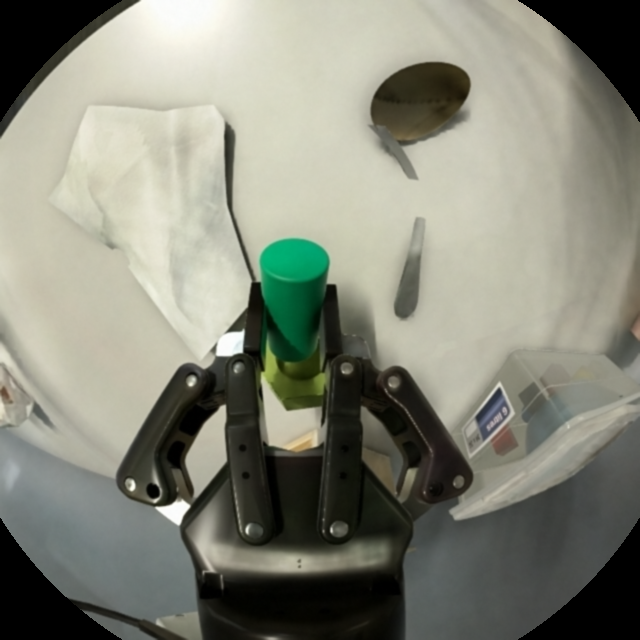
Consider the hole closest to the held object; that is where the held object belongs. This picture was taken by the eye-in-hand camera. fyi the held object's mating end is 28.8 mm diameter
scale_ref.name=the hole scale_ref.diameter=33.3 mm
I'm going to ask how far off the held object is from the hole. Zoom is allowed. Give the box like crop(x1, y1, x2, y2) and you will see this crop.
crop(200, 240, 380, 420)
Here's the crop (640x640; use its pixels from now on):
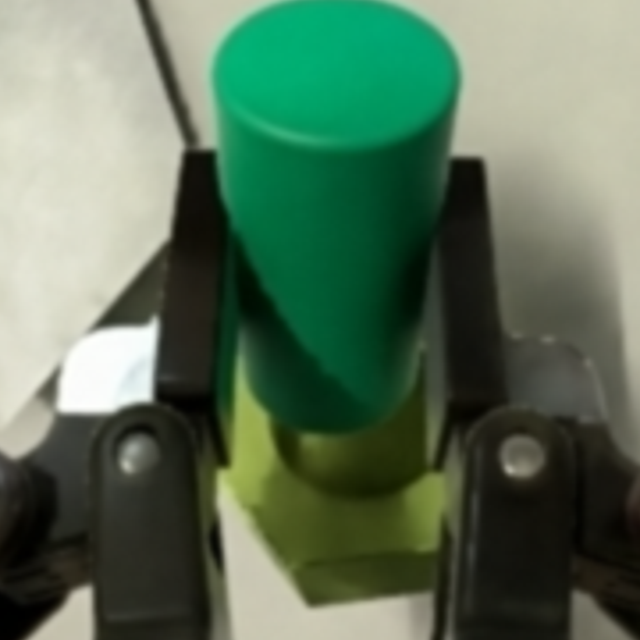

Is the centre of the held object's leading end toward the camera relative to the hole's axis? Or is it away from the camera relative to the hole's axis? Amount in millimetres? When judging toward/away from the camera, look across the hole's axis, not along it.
away, 2.2 mm

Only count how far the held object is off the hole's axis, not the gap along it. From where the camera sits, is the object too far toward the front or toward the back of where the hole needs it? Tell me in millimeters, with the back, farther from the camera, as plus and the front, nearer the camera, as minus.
+2.2 mm

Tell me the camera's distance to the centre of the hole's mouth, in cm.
16.3 cm

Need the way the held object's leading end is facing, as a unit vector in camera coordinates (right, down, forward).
[-0.09, 0.62, 0.78]

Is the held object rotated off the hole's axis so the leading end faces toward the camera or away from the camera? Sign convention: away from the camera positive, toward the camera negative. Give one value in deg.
-4

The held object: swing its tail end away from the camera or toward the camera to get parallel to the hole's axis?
toward

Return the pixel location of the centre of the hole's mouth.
(361, 411)

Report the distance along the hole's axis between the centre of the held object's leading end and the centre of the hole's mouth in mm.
15.4 mm

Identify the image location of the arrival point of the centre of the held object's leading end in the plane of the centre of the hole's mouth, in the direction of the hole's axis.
(337, 403)

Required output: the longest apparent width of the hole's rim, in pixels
187 px

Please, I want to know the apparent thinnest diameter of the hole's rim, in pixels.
167 px

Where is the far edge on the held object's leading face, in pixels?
(318, 292)

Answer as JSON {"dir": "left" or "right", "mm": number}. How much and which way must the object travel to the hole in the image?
{"dir": "right", "mm": 4.0}

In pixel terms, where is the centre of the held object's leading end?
(329, 362)

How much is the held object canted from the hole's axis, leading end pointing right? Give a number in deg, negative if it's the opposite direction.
-6

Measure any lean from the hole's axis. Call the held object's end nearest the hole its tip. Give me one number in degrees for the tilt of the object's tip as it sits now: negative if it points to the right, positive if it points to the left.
+6°

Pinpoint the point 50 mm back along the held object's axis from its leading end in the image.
(334, 133)
